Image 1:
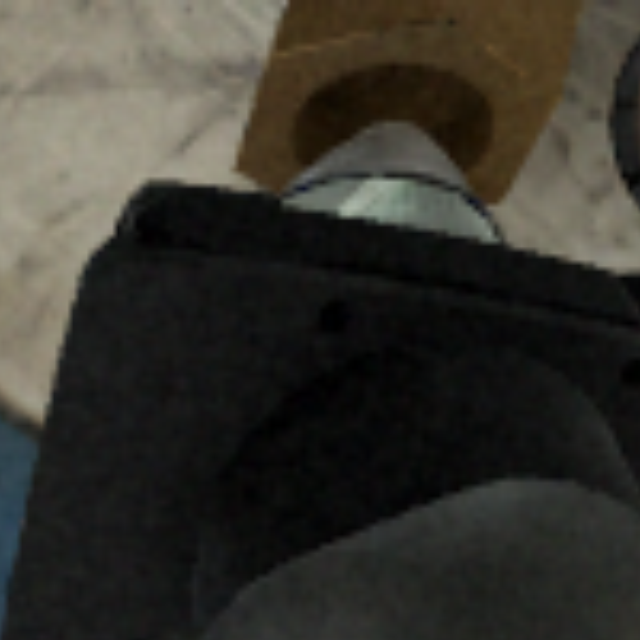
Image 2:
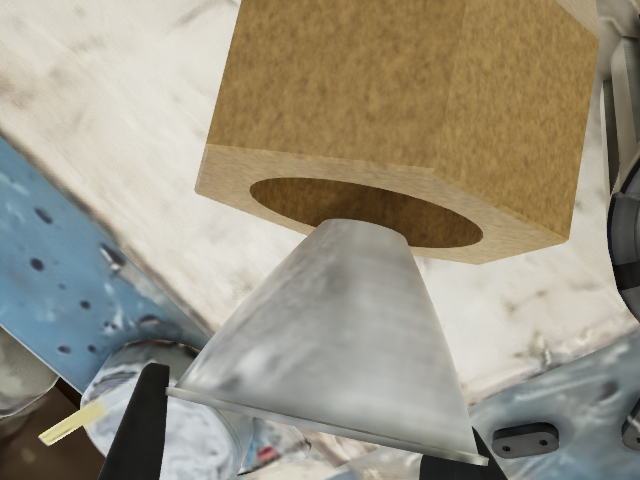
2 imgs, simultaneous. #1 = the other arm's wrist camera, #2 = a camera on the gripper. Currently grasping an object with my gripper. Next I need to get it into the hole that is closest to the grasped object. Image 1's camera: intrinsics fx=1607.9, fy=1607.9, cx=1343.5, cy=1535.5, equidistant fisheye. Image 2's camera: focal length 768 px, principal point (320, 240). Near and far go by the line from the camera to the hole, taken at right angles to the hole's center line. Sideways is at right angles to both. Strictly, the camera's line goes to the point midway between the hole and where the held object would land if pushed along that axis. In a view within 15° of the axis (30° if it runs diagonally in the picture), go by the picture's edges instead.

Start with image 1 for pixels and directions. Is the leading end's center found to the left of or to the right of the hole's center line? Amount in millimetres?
0.5 mm right
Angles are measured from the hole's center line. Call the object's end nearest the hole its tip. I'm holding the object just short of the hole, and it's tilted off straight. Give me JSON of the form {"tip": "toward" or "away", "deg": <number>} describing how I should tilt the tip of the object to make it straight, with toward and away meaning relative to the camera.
{"tip": "toward", "deg": 1.8}
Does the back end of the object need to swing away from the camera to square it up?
Yes
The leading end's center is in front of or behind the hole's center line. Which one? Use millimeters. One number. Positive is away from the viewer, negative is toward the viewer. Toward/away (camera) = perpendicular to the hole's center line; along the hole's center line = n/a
1.6
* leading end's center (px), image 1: (391, 147)
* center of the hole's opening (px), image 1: (391, 133)
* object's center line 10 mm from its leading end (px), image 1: (382, 184)
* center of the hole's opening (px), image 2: (364, 216)
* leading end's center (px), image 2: (363, 232)
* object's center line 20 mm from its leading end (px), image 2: (337, 356)
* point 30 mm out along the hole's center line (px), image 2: (325, 406)
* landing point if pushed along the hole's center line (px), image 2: (366, 219)
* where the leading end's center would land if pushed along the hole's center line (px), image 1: (393, 138)
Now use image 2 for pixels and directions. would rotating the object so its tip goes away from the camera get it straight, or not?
no
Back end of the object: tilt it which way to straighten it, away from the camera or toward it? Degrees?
Away from the camera, 1.9°
